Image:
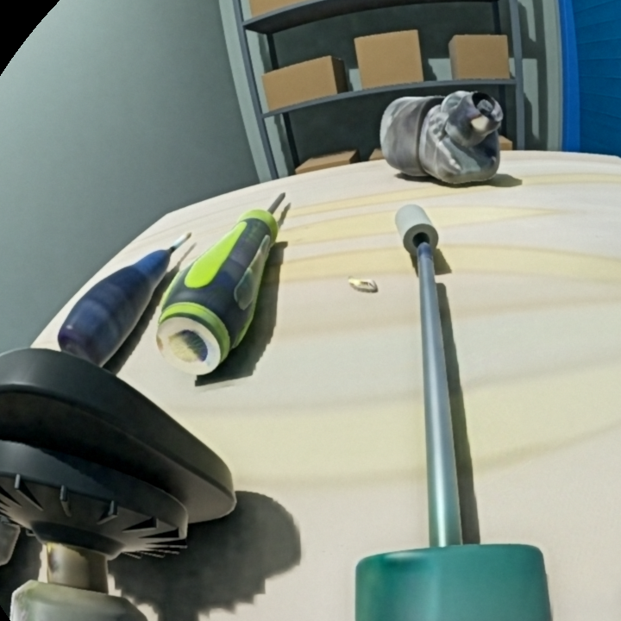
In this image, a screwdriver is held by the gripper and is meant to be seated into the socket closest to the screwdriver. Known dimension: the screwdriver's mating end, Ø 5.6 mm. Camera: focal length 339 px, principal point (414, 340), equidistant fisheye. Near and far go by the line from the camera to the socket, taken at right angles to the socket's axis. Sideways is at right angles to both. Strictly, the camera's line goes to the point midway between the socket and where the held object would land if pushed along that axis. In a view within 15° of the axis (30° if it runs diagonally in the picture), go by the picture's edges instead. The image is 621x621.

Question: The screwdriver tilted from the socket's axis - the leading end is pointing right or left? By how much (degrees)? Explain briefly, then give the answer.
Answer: Leading end at (424, 246)
50 mm back along its center line: (430, 325)
If it were straight, that would be at (459, 322)
The difference has a component of 27.9 px left
At about 3.6 px/mm, that's 27.9 / 3.6 = 7.7 mm
Its back end leans asin(7.7 / 50) = 9° that way, so its leading end points right
=> right, 9°
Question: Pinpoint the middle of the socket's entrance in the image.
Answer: (421, 240)
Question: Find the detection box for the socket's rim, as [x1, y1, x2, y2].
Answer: [412, 232, 429, 248]
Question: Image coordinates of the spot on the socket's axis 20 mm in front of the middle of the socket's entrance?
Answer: (431, 262)
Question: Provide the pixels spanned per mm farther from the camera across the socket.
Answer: 2.2
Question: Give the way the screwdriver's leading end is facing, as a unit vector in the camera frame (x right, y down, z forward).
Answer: [-0.01, -0.67, 0.74]
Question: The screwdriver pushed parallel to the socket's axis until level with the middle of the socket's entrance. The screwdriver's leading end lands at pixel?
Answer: (421, 240)
